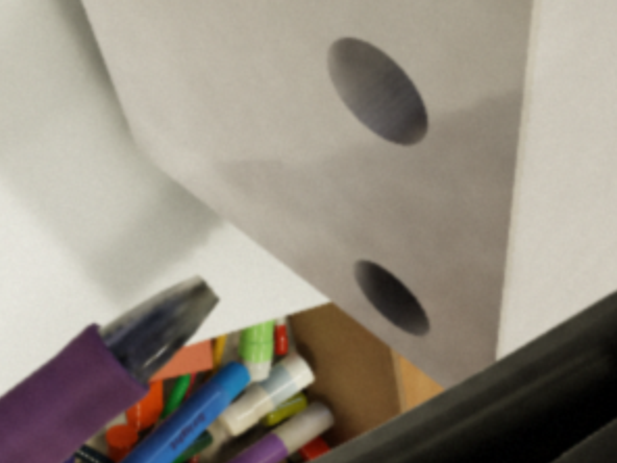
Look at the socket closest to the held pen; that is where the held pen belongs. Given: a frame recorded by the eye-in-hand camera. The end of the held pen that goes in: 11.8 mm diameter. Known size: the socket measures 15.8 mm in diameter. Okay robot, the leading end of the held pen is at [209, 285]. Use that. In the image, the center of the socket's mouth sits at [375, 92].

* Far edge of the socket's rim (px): [352, 113]
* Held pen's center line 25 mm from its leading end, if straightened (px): [53, 416]
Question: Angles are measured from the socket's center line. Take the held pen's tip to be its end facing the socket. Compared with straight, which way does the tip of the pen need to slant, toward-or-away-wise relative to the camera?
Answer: Away from the camera
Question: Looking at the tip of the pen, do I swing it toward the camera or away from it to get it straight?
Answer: Away
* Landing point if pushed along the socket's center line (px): [393, 132]
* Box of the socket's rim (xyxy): [327, 37, 428, 145]
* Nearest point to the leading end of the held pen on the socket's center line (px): [187, 250]
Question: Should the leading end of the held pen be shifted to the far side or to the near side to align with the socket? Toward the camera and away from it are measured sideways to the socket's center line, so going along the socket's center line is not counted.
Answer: Near side
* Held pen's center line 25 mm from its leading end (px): [56, 410]
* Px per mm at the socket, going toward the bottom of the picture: 8.4
